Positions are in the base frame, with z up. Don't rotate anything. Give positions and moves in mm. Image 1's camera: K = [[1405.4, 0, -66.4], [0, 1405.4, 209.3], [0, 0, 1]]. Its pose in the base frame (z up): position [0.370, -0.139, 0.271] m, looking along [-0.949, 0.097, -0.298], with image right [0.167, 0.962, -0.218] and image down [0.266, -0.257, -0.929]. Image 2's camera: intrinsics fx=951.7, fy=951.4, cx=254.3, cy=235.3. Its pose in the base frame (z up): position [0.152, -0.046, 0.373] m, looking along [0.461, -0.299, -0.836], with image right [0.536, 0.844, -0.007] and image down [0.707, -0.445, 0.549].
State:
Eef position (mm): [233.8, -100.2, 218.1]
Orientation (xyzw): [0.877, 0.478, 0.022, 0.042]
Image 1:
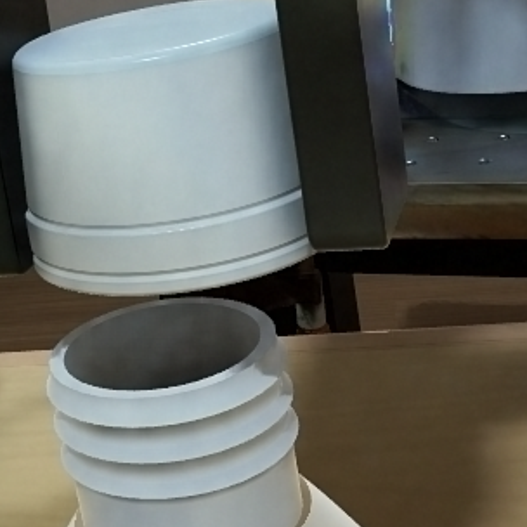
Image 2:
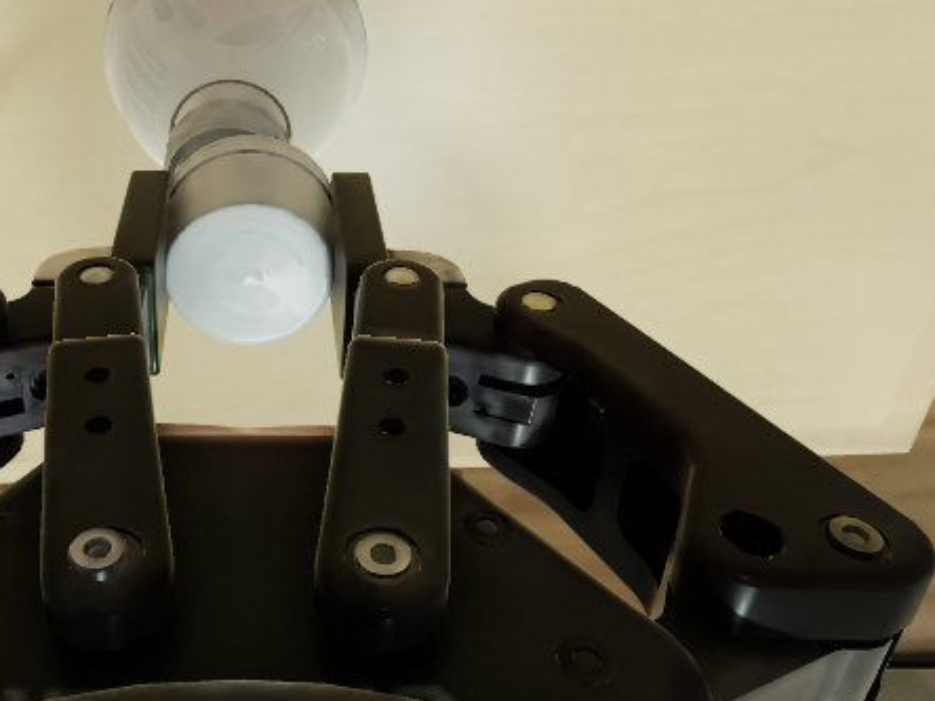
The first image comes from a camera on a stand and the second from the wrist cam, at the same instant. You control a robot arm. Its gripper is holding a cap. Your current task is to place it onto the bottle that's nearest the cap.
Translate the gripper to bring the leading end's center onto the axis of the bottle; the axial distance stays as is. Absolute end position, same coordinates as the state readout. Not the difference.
[231.7, -104.5, 218.1]
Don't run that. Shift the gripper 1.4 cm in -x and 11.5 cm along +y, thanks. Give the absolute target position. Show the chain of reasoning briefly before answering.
Now at [233.8, -100.2, 218.1]
Move by [-14.0, 115.0, 0.0]
x: 233.8 - 14.0 = 219.8
y: -100.2 + 115.0 = 14.8
z: 218.1 + 0.0 = 218.1
Answer: [219.8, 14.8, 218.1]
